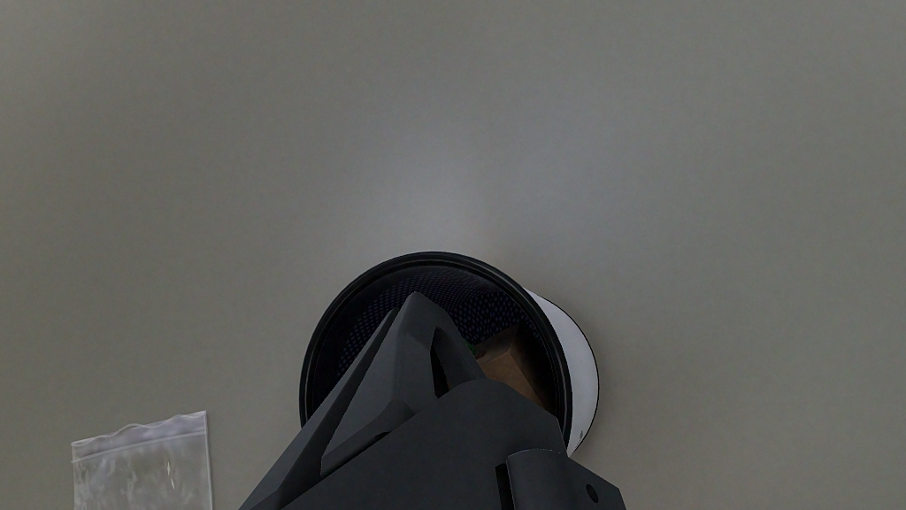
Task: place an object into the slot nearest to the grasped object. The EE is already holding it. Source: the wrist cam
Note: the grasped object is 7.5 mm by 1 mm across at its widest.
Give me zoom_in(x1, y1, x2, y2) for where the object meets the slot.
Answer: zoom_in(430, 310, 530, 410)
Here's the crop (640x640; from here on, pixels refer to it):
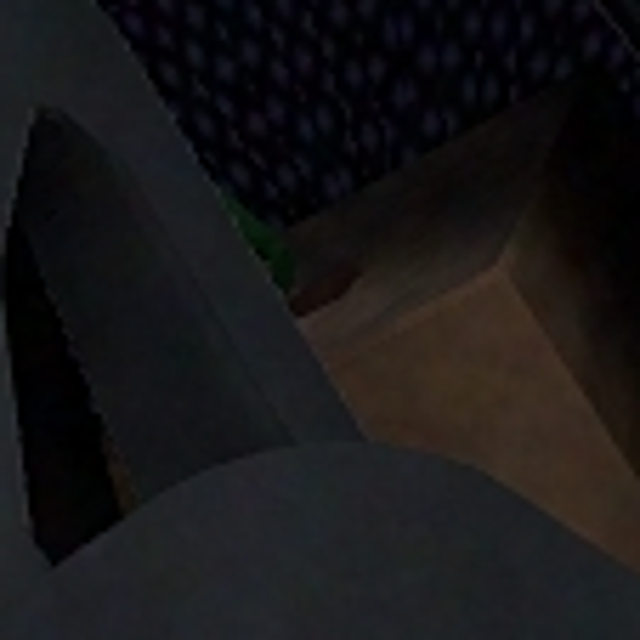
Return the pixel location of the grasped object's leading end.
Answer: (273, 307)
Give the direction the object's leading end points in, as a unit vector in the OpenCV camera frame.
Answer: [0.70, 0.63, 0.34]
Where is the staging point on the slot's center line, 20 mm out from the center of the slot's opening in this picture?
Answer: (65, 2)
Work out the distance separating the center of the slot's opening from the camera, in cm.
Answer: 18.9 cm
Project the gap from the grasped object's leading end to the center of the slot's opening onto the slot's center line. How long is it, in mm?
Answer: 1.4 mm
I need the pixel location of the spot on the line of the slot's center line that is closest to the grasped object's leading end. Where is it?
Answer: (256, 299)
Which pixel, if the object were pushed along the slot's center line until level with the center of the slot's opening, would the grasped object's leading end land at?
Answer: (287, 330)
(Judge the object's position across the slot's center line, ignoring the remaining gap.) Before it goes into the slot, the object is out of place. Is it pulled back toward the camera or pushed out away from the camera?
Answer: Pulled back
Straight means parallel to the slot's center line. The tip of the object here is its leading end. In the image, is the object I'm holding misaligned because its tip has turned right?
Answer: Yes
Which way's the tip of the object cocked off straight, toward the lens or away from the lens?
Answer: Away
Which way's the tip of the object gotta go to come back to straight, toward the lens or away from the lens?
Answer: Toward
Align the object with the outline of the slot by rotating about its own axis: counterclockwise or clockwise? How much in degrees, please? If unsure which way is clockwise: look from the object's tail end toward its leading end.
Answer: 11° counterclockwise
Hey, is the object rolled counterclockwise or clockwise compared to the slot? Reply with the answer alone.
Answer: clockwise
